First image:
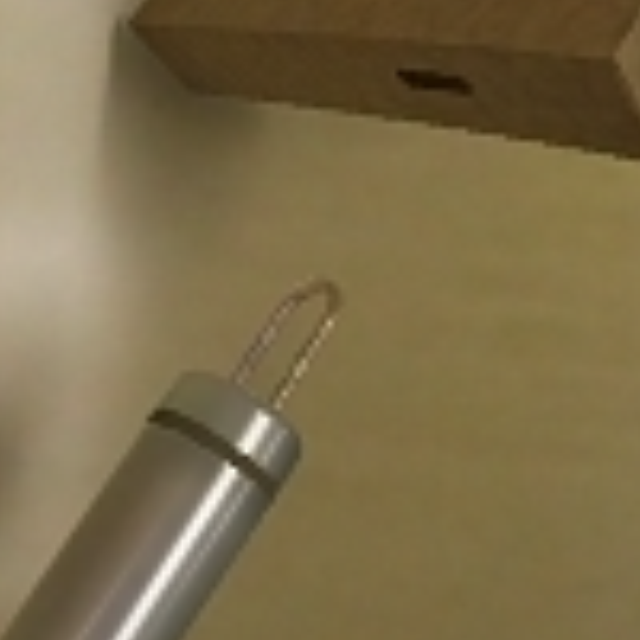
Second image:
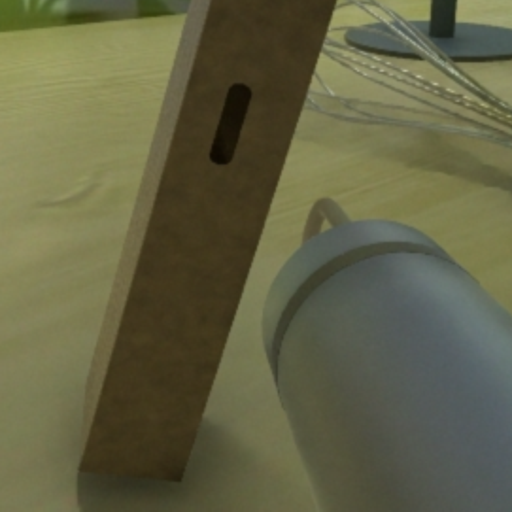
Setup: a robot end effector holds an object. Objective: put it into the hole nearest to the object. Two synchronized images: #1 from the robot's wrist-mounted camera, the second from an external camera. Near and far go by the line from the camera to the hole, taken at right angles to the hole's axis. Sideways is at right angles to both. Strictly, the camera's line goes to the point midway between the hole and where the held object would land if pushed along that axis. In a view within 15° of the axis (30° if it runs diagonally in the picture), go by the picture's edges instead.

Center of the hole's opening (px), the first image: (433, 81)
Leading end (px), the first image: (328, 280)
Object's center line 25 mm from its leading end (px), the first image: (227, 434)
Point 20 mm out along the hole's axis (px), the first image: (356, 194)
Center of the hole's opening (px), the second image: (230, 124)
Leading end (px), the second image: (309, 230)
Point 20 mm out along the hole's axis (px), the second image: (250, 169)
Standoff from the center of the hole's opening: 29.7 mm
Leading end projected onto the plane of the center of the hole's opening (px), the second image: (266, 151)
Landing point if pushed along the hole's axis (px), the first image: (442, 112)
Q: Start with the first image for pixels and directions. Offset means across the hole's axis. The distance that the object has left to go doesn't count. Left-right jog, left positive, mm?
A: 3.3 mm
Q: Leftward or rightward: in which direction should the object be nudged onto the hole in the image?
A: Leftward
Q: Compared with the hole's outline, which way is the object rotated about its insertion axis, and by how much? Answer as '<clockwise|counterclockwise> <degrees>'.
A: counterclockwise 6
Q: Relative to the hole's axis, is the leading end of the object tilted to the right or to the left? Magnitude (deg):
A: Left, 1°
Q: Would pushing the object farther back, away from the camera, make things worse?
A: Yes
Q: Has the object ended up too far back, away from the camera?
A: Yes
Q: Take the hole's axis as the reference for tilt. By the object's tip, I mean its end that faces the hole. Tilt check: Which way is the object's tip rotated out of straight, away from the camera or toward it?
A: The tip is rotated 4° away from the camera.
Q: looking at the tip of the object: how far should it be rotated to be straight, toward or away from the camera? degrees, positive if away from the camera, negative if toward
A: -4°
